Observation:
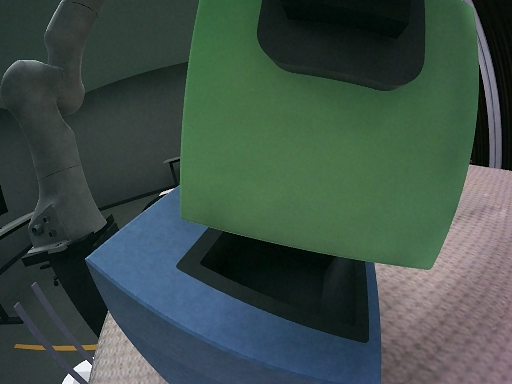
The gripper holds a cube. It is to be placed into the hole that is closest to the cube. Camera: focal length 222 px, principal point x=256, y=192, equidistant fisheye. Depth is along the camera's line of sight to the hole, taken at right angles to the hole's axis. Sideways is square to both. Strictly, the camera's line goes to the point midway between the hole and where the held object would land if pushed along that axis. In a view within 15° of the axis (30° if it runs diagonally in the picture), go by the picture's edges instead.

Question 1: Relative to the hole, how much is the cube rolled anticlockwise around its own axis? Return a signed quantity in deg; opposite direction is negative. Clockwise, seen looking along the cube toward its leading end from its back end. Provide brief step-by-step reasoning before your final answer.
Across its leading end, its midline runs from x=229, y=186 to x=399, y=219
Matched to the hole, that would run from x=228, y=187 to x=398, y=218
So it's rolled about 1° clockwise
Final answer: -1
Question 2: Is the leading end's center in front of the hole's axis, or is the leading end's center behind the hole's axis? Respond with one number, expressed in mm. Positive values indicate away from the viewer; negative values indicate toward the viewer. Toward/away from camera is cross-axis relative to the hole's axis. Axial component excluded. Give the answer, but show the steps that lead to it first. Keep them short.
Leading end at x=314, y=202, hole at x=296, y=246
Gap along the axis ≈ 24.5 mm
Pushed straight in, it lands at x=283, y=260
Its miss has a component of 19.0 px toward the viewer
Scale that way ≈ 1.89 px/mm
Offset = 19.0 / 1.89 = 10.1 mm
Final answer: -10.1
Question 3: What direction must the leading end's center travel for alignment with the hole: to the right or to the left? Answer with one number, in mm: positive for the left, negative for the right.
-1.3
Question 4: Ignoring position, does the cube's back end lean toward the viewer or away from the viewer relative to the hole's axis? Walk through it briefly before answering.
If it were straight, the cube would be seen about 62° from end-on
It's seen about 70° from end-on
Its back end leans 70 - 62 = 8° away from the viewer, so its leading end points toward the viewer
Final answer: away
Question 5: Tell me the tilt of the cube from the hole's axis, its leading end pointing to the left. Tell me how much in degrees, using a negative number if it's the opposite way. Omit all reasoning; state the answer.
-15
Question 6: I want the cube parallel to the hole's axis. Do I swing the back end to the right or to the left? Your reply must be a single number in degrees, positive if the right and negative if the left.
15
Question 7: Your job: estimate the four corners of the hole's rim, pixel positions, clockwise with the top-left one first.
x=254, y=189, x=353, y=231, x=355, y=327, x=199, y=263
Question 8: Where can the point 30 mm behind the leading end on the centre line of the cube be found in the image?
x=330, y=90
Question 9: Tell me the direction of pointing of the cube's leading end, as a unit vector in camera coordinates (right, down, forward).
[-0.09, 0.94, 0.33]
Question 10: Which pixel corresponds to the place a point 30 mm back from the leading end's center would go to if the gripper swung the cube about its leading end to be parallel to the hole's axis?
x=362, y=97
